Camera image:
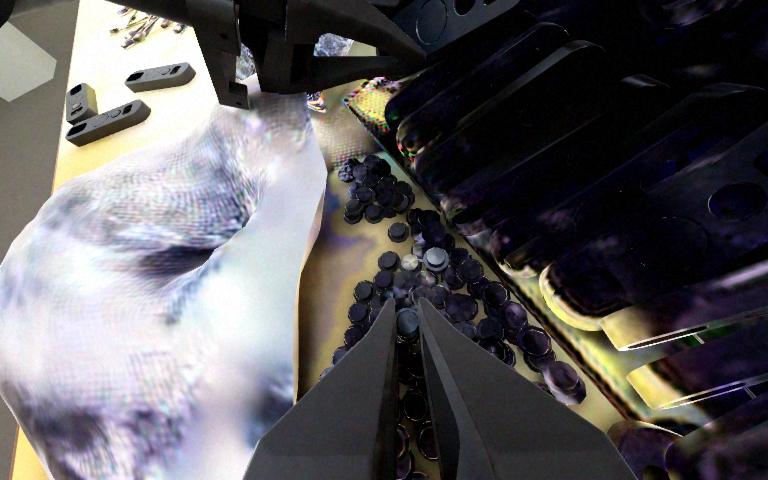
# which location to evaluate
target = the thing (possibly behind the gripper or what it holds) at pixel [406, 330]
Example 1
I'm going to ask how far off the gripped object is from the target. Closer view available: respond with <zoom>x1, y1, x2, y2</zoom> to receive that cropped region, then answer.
<zoom>370, 280, 470, 380</zoom>
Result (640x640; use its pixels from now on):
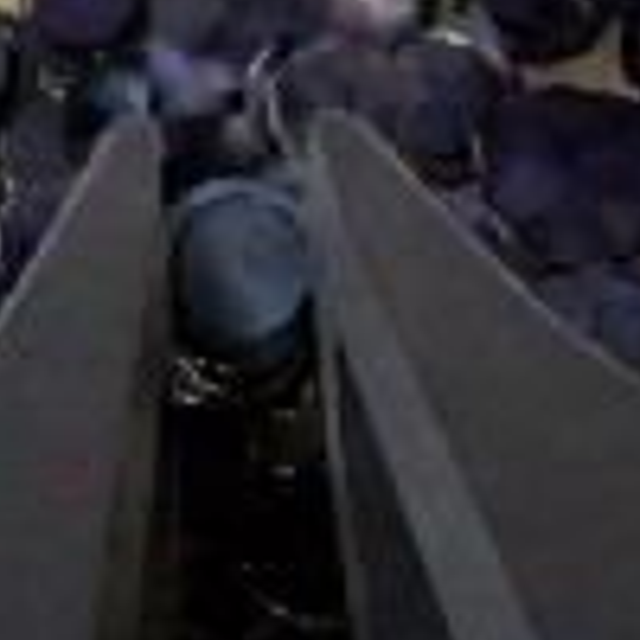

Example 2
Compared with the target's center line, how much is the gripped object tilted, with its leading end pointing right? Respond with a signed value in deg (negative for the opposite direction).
-9

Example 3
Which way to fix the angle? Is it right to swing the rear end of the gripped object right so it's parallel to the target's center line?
No

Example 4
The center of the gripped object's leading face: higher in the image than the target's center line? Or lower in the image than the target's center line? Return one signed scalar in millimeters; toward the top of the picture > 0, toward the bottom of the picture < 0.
+2.7

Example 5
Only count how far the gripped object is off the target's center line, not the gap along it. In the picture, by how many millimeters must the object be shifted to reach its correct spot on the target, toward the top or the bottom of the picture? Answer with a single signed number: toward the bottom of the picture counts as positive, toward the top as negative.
+2.7 mm

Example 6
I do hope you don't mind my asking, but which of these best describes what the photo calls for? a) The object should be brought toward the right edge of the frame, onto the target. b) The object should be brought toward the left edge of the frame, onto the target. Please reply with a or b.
b

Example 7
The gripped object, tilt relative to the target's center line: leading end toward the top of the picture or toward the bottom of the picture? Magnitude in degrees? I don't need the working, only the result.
Up, 4°

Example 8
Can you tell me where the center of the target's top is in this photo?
(236, 324)

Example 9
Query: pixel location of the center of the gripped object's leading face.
(238, 273)

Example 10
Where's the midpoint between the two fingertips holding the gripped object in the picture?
(237, 187)

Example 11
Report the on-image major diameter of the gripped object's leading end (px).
195 px

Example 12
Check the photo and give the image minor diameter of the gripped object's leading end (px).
182 px

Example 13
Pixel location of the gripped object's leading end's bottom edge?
(242, 372)

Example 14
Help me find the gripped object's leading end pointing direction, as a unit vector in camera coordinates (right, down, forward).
[0.05, 0.38, 0.92]

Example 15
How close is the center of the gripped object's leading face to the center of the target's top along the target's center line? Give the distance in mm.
Unclear when looking along the axis: probably 0 to 9 mm. A look from the side would settle it.

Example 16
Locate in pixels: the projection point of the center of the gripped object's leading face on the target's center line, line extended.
(225, 313)

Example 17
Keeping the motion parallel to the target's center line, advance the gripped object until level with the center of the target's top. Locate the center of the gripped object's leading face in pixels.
(248, 286)
